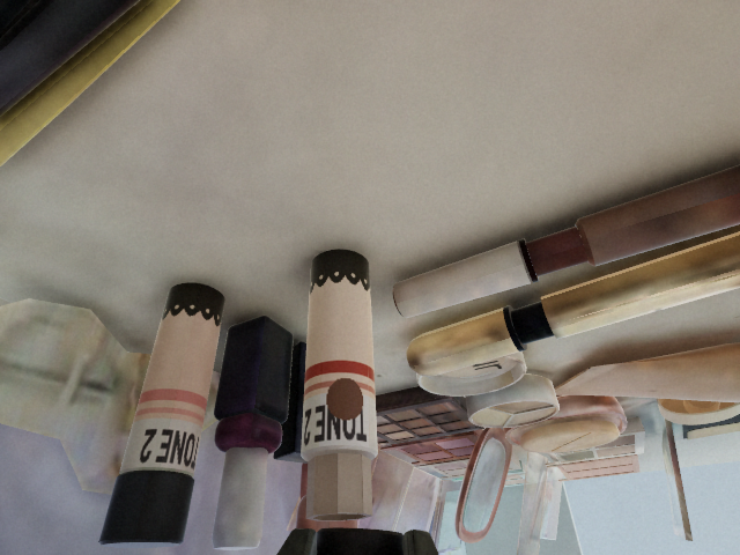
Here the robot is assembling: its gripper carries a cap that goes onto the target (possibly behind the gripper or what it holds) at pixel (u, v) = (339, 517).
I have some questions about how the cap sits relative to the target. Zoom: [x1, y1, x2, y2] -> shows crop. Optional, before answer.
[240, 345, 450, 555]
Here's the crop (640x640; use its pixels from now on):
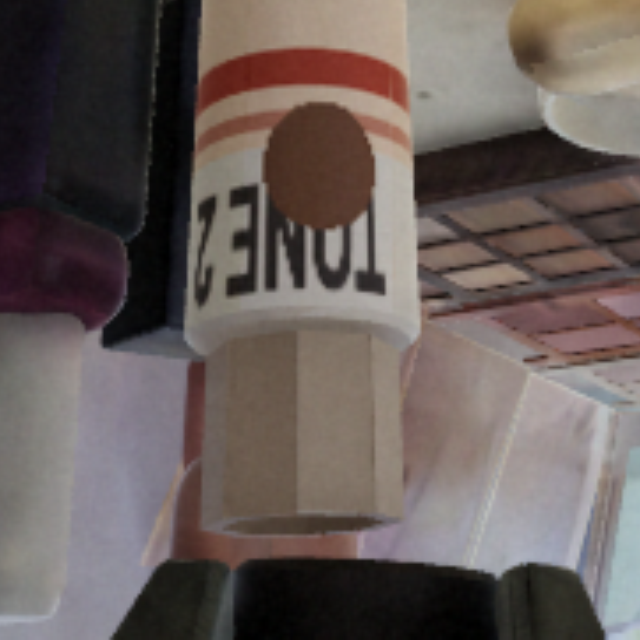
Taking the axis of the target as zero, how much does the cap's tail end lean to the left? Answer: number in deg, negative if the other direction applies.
+4.6
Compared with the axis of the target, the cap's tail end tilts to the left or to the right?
left
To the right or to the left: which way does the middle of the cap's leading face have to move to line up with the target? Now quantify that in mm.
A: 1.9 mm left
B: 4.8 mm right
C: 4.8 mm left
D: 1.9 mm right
C
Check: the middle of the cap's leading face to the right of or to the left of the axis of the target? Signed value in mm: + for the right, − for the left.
+4.8
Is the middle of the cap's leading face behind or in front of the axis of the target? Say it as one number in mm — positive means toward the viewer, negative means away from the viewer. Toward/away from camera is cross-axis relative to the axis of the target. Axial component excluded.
+1.8
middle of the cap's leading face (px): (368, 569)
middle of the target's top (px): (302, 525)
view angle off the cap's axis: 86.1 deg
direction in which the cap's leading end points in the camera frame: [0.04, -0.83, 0.56]
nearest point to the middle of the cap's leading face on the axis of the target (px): (302, 574)
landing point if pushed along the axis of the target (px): (367, 520)
